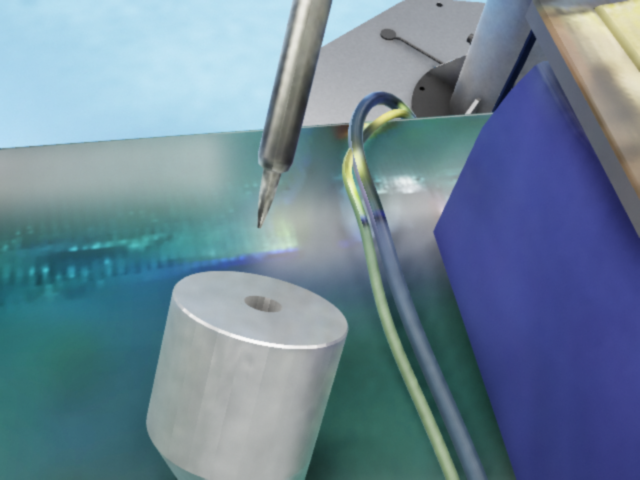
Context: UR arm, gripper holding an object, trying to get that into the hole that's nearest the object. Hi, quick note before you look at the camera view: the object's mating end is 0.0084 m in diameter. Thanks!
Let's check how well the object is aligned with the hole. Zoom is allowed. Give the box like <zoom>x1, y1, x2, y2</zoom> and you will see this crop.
<zoom>100, 100, 360, 360</zoom>
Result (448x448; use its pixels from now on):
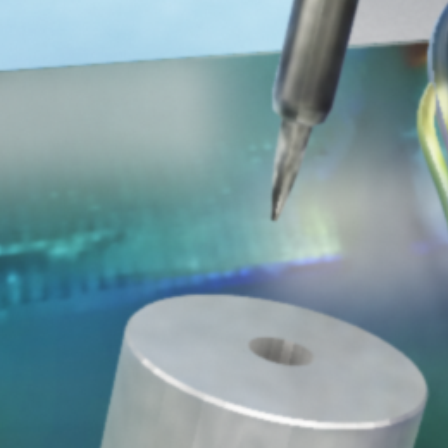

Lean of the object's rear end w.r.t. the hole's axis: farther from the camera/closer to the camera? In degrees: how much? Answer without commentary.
2° farther

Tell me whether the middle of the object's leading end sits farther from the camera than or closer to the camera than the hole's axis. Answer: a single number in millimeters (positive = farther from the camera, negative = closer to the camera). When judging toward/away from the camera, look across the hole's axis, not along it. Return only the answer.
-4

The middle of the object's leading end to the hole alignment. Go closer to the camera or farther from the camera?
farther

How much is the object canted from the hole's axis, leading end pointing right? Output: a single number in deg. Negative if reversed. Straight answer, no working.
0

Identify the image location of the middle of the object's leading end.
(274, 220)

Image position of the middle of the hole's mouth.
(281, 351)

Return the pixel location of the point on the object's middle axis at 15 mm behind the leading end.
(298, 116)

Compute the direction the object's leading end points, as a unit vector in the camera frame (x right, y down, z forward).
[-0.25, 0.95, 0.20]

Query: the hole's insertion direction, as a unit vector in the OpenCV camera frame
[-0.25, 0.94, 0.23]

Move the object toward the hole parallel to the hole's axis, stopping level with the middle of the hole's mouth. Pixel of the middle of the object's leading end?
(242, 353)
